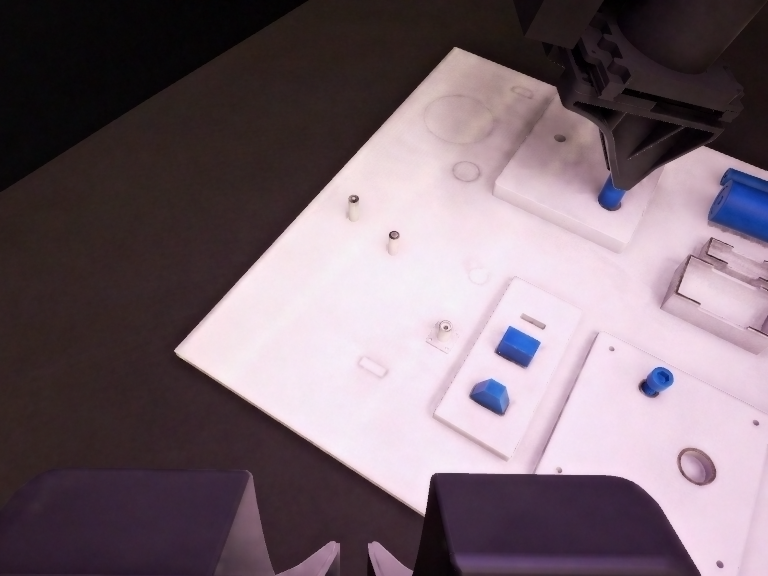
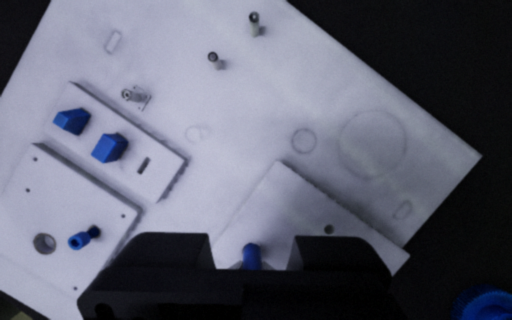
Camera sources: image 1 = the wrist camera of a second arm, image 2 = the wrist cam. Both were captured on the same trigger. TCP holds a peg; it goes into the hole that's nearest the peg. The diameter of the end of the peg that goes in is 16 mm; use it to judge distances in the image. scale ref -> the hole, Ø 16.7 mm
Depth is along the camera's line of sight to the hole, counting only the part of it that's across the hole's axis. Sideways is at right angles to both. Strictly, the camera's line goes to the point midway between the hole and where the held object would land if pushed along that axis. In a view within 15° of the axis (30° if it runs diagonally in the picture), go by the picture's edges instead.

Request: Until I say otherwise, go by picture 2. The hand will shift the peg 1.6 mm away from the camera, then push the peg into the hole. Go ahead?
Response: Yes. It's already straight, so go ahead.
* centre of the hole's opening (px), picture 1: (609, 202)
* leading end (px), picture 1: (608, 200)
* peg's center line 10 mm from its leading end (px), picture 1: (613, 190)
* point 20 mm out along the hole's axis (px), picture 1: (620, 183)
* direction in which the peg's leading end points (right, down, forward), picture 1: [-0.04, 0.54, 0.84]
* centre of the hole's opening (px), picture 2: (251, 251)
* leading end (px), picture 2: (252, 251)
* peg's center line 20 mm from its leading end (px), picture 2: (251, 266)
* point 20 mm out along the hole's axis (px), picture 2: (251, 266)
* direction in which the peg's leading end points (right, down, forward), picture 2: [0.00, -0.13, 0.99]
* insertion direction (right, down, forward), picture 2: [0.01, -0.12, 0.99]
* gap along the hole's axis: 1.8 mm
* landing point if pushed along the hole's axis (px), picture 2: (252, 250)
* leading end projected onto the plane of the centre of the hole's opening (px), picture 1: (607, 201)
